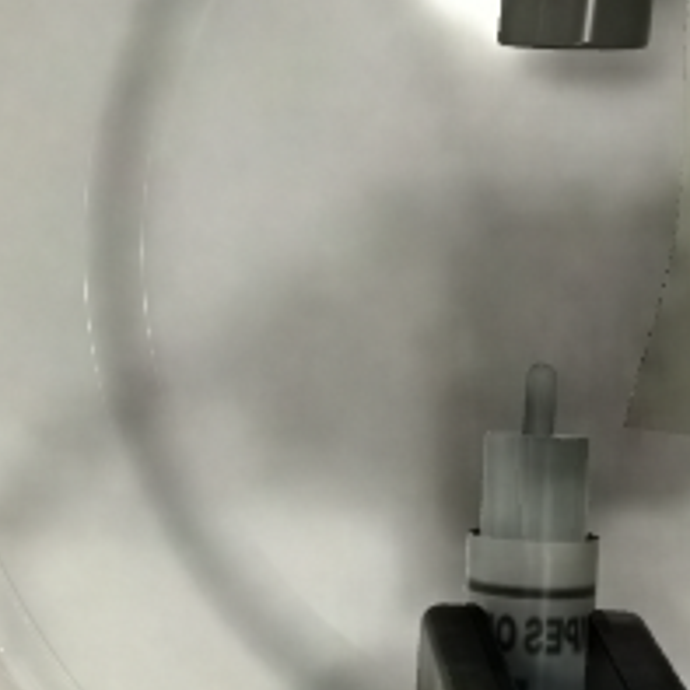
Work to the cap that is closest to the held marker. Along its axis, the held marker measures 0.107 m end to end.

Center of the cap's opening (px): (572, 47)
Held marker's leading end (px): (542, 362)
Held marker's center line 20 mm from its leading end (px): (532, 547)
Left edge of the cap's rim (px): (511, 46)
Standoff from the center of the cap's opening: 32.1 mm
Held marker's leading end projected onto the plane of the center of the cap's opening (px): (572, 47)
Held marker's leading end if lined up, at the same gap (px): (542, 360)

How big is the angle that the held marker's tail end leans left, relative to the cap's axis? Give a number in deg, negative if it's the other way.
-2

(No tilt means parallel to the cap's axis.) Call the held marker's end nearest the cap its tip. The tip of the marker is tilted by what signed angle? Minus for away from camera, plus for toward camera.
-13°

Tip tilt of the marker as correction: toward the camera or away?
As correction, the tip should be tilted 13° toward the camera.
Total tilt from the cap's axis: 13 deg
